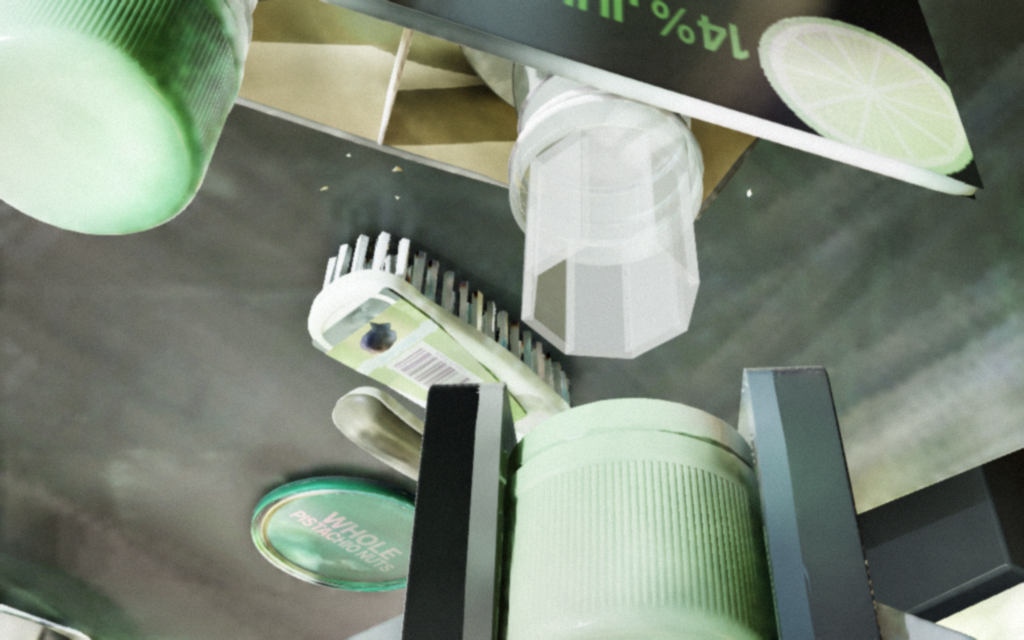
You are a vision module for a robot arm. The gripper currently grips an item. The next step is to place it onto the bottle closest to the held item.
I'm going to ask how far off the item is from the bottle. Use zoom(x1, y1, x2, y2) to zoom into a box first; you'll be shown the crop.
zoom(360, 10, 990, 640)
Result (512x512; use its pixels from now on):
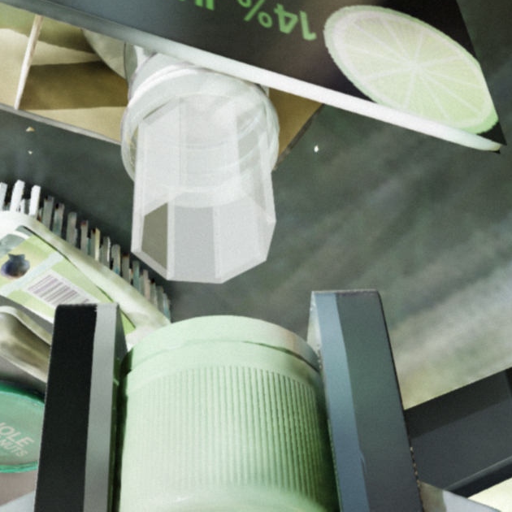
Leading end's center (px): (219,384)
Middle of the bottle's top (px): (201,237)
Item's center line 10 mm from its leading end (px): (223,455)
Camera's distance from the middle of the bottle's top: 12.2 cm
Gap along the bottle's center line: 0.0244 m
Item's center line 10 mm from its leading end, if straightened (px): (222,459)
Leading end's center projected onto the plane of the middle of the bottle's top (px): (213,237)

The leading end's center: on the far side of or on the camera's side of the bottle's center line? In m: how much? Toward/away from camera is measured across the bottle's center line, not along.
0.0002 m to the far side

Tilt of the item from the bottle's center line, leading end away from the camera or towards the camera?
Away

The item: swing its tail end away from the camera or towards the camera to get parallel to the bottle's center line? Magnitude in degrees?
4° away
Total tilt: 4°
